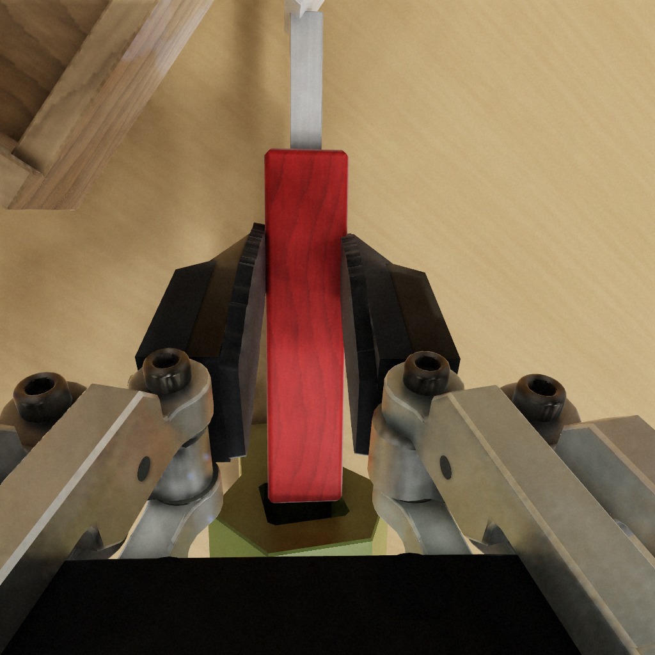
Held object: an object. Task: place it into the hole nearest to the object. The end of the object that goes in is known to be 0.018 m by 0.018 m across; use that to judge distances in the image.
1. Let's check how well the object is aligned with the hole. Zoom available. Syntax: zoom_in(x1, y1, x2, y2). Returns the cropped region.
zoom_in(80, 180, 460, 560)
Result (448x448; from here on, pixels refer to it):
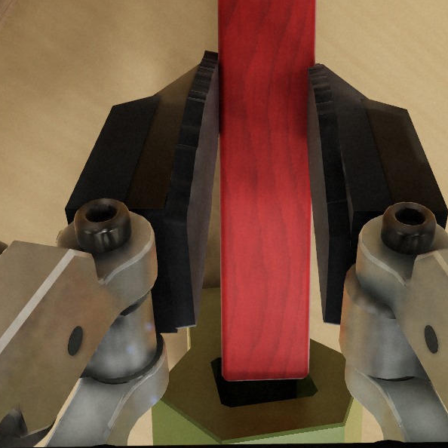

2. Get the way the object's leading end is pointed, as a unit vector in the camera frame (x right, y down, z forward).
[-0.01, 0.98, 0.21]

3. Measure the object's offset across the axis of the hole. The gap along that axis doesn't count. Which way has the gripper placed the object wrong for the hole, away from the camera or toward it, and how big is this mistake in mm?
Away from the camera, 2.0 mm.

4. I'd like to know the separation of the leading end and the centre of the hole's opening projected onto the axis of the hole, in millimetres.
2.2 mm

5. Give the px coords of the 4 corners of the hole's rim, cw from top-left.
[209, 358], [295, 348], [320, 395], [222, 408]

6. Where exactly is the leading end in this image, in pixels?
[263, 362]

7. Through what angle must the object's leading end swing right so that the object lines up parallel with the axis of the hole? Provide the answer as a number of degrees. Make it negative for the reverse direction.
0

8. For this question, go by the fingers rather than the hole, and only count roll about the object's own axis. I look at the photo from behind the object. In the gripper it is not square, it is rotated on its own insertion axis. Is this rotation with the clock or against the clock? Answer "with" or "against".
against

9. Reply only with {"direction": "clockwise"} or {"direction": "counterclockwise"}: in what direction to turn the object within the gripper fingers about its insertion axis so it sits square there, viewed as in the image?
{"direction": "clockwise"}

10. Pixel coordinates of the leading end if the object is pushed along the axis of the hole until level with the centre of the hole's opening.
[263, 371]

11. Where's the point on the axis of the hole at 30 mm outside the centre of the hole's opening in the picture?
[261, 243]

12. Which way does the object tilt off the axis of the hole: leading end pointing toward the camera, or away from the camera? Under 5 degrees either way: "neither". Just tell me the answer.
neither

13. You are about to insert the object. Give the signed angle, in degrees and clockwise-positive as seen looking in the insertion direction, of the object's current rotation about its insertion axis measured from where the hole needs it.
+9°

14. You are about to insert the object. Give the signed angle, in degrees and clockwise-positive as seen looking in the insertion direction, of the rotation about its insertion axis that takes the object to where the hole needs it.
-9°

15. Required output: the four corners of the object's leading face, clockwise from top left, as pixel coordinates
[223, 343], [300, 341], [309, 382], [221, 385]

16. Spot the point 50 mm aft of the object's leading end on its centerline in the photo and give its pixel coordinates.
[264, 134]

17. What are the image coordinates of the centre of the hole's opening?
[262, 375]
